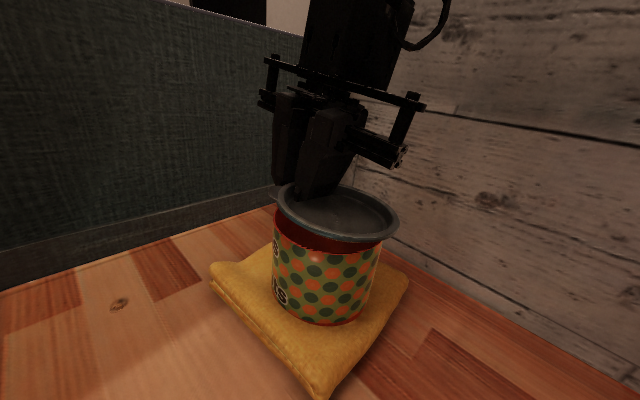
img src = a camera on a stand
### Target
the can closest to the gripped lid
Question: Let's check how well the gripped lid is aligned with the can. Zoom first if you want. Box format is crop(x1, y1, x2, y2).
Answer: crop(240, 130, 480, 370)
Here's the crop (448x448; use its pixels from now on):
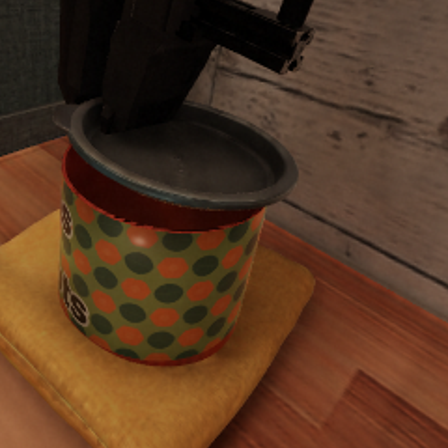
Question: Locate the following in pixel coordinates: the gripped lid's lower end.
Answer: (178, 157)
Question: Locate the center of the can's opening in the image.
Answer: (166, 165)
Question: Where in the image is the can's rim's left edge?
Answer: (68, 150)
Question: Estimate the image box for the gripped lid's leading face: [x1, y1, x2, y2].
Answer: [83, 117, 273, 214]
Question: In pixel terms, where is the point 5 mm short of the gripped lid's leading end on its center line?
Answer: (182, 142)
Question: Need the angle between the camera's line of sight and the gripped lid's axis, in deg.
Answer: 64°
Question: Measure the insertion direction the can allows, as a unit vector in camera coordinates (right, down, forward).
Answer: [-0.10, 0.89, 0.44]
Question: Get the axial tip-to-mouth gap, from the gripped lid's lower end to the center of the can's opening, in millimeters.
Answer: 6 mm
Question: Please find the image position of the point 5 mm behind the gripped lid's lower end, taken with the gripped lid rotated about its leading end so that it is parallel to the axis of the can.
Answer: (181, 142)
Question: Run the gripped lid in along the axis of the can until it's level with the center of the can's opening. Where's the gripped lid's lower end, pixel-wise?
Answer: (176, 174)
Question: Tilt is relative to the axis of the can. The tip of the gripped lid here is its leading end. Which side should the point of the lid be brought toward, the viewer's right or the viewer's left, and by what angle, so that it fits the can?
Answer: The viewer's right, 5°
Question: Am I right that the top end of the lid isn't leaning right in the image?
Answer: No
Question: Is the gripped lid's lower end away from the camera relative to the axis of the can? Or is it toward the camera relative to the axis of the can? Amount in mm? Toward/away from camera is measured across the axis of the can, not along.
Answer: toward, 4 mm
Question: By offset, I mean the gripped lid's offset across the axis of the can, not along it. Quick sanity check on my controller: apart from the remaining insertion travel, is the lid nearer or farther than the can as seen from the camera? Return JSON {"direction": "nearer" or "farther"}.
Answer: {"direction": "nearer"}
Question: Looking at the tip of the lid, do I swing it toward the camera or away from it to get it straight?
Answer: Away
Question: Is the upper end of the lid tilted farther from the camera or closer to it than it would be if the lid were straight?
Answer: farther
